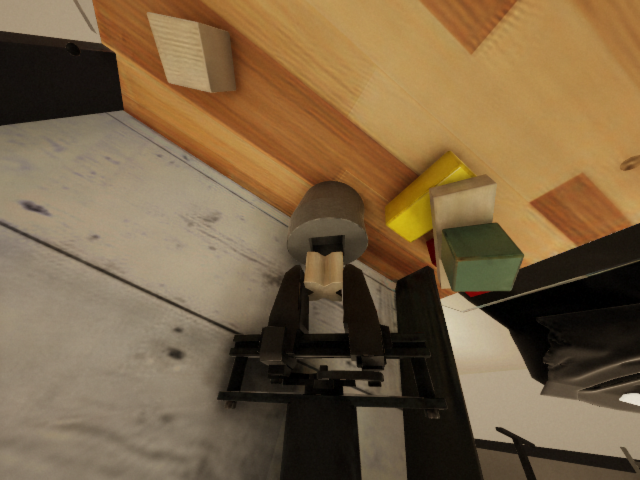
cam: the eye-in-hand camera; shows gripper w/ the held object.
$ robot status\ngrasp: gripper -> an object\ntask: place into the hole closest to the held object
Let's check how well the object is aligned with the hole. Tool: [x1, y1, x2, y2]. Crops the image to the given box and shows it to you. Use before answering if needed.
[250, 200, 380, 330]
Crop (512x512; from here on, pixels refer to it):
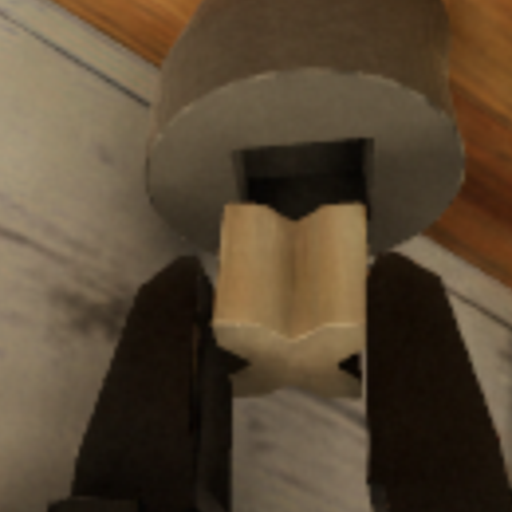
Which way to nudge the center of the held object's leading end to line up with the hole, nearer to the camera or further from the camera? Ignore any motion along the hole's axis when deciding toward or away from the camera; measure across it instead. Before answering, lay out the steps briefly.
Leading end at (294, 245), hole at (305, 187)
Gap along the axis ≈ 18.2 mm
Pushed straight in, it lands at (290, 169)
Its miss has a component of 18.5 px nearer to the camera
Scale that way ≈ 3.0 px/mm
Offset = 18.5 / 3.0 = 6.2 mm
Answer: further
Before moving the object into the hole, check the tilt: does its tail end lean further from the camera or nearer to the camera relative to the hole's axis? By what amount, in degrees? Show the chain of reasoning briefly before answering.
Leading end at (294, 245)
20 mm back along its center line: (292, 340)
If it were straight, that would be at (300, 345)
The difference has a component of 4.5 px nearer to the camera
At about 2.65 px/mm, that's 4.5 / 2.65 = 1.7 mm
Its tail end leans asin(1.7 / 20) = 5° that way, so its leading end points further from the camera
Answer: nearer, 5 deg
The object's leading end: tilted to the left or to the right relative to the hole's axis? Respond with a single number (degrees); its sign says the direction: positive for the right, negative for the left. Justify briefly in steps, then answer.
Leading end at (294, 245)
20 mm back along its center line: (292, 340)
If it were straight, that would be at (300, 345)
The difference has a component of 7.3 px to the left
At about 5.94 px/mm, that's 7.3 / 5.94 = 1.2 mm
Its tail end leans asin(1.2 / 20) = 3° that way, so its leading end points to the right
Answer: +3
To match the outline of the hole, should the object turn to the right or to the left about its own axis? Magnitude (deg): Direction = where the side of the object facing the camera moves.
left, 3 deg
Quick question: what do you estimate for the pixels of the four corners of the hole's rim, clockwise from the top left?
(229, 148), (374, 137), (371, 221), (245, 230)
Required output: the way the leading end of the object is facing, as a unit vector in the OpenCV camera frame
[0.04, -0.71, 0.70]
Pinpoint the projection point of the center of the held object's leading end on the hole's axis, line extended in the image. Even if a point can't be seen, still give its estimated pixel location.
(310, 261)
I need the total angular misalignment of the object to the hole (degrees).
6 deg
